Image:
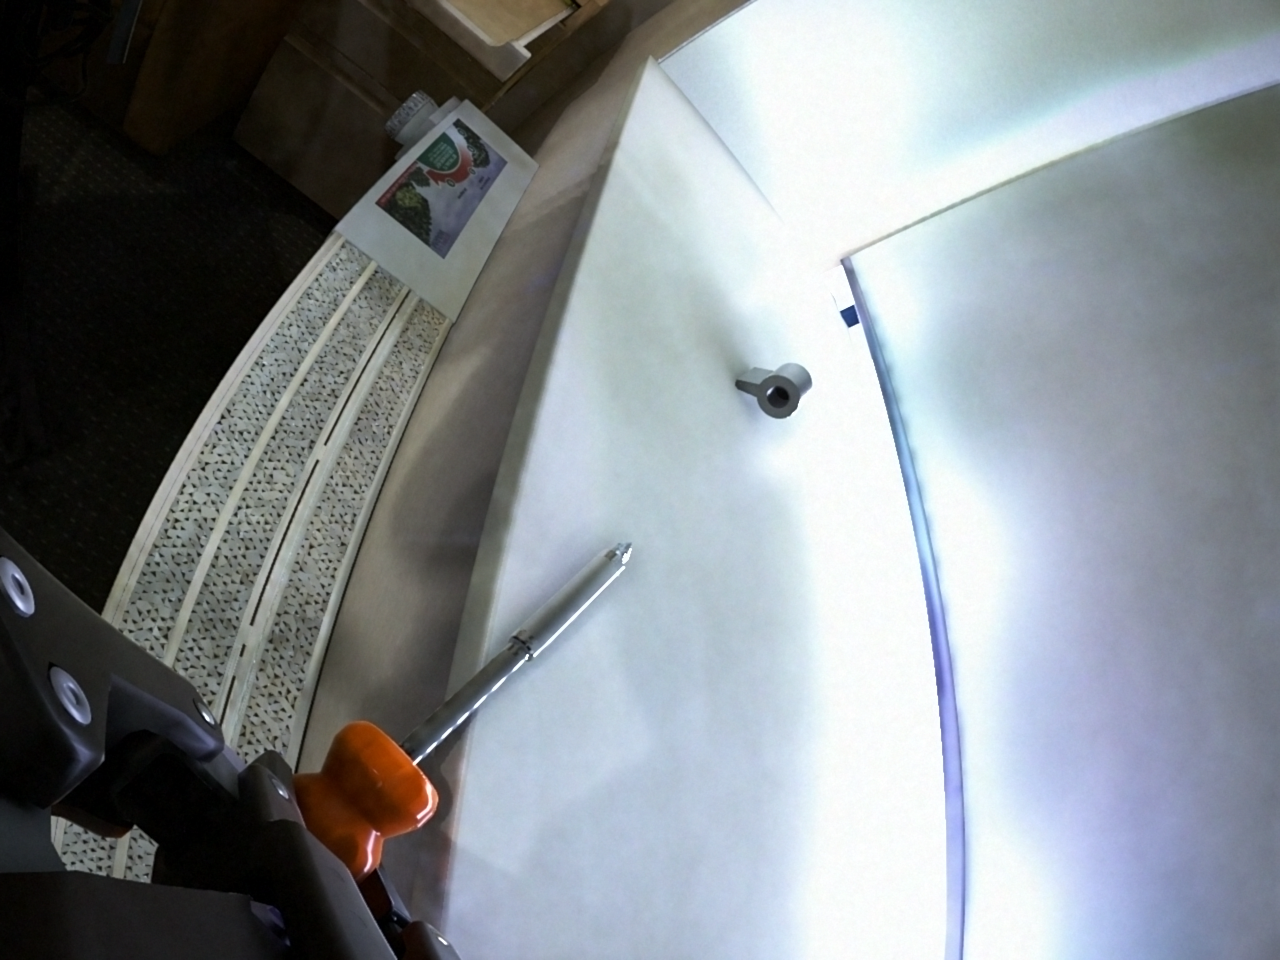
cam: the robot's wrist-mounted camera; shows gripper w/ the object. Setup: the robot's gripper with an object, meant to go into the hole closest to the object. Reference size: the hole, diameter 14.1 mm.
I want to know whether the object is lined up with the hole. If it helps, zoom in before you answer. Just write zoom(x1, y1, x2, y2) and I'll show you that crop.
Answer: zoom(560, 350, 860, 650)
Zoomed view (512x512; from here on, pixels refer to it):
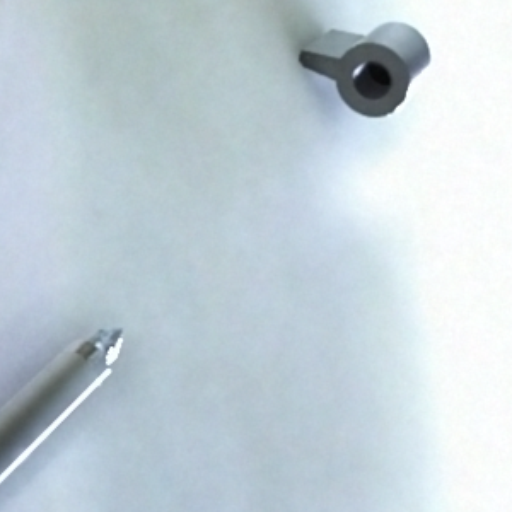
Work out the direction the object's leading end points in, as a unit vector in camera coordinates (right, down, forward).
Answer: [0.51, -0.44, 0.74]
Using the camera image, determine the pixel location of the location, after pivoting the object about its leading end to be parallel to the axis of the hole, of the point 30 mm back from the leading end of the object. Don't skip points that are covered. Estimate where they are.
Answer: (40, 406)
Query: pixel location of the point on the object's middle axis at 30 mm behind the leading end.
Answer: (32, 415)
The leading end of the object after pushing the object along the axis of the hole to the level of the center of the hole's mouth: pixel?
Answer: (358, 94)
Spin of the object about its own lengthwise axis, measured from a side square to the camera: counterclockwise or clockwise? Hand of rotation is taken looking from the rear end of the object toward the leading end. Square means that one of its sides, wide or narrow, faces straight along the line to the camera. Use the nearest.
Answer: Counterclockwise
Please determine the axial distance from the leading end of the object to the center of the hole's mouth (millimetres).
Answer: 182 mm
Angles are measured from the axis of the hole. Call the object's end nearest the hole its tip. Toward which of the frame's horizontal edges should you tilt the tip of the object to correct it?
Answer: Toward the bottom edge
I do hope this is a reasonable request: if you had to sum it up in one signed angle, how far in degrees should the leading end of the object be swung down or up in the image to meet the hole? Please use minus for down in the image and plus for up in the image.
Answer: -5°
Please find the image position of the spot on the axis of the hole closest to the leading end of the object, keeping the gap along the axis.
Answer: (141, 308)
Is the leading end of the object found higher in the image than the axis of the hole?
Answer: No
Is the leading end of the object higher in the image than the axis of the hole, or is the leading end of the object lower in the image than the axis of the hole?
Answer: Lower
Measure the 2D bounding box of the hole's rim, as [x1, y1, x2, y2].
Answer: [353, 61, 391, 99]
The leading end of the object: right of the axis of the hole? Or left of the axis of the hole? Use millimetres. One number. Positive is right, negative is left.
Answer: -5
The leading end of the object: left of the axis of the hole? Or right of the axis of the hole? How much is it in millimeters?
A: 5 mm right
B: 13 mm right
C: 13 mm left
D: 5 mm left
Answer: D
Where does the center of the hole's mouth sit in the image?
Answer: (372, 80)
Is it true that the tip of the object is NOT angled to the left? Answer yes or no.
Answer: yes
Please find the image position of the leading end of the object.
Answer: (121, 329)
